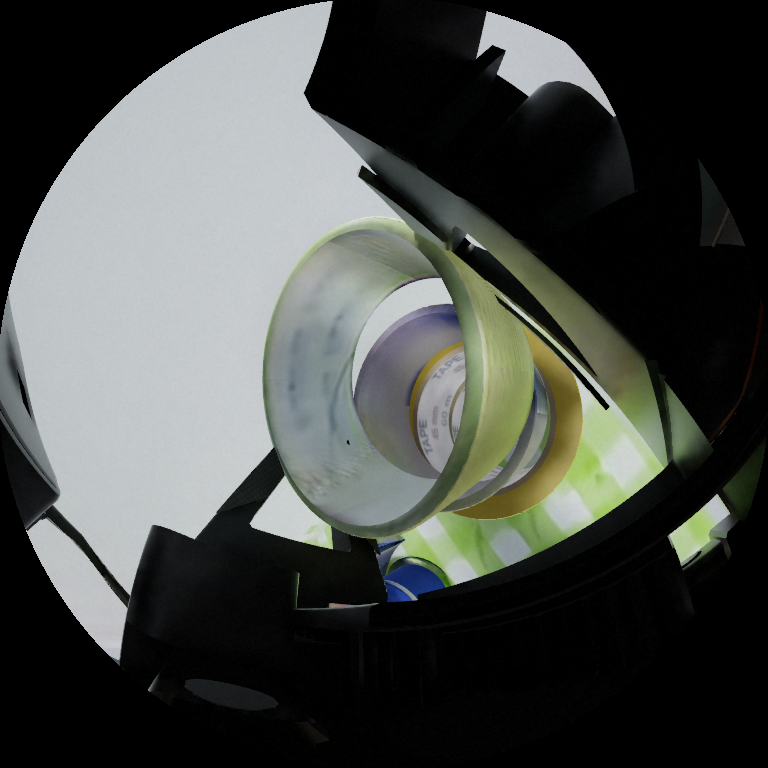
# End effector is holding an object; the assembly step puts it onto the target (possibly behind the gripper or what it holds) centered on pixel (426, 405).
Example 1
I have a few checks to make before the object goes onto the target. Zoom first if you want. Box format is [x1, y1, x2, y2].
[190, 220, 650, 680]
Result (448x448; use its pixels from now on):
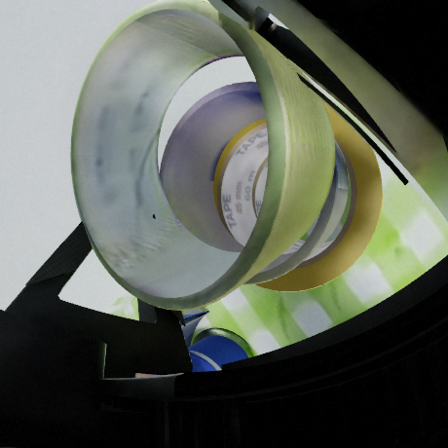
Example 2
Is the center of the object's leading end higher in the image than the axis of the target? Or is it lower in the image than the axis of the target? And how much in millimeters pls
10 mm higher
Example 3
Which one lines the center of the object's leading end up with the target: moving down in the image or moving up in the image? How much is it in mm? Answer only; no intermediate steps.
10 mm down
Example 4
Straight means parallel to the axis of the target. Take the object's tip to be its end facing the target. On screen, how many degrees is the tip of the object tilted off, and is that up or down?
8°, up
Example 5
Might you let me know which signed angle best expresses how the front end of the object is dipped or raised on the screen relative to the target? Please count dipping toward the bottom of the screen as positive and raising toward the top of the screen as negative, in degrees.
-8°
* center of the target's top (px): (230,181)
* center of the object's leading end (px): (224,154)
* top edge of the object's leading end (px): (233,48)
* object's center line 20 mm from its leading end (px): (188,153)
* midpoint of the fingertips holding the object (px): (176,124)
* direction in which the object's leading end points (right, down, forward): [0.67, -0.01, 0.74]
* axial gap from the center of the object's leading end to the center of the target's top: 7 mm
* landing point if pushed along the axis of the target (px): (233,156)
